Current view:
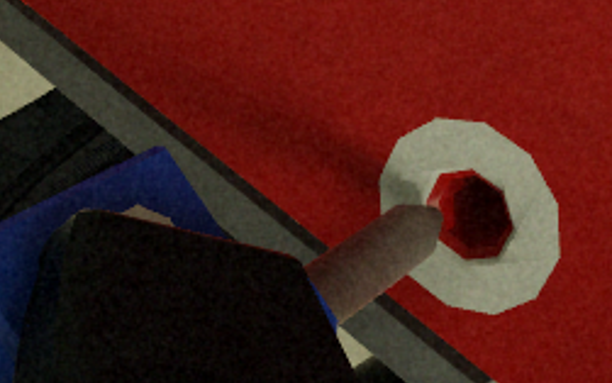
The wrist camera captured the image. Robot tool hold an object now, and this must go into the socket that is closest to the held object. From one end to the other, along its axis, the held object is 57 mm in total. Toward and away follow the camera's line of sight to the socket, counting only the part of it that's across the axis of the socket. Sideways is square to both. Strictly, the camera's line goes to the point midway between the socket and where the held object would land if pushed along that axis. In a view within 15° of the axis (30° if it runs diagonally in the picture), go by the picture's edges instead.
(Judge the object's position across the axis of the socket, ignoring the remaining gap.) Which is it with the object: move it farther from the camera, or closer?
Move it closer to the camera, 2.0 mm.

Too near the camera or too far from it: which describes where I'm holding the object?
Too far from it.

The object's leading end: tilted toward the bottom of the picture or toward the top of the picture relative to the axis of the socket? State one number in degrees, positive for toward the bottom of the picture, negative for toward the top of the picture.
-3

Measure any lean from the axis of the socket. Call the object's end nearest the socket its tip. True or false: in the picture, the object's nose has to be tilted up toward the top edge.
False
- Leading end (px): (434, 215)
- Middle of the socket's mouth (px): (465, 216)
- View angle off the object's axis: 36°
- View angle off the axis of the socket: 36°
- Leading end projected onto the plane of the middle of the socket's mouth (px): (442, 210)
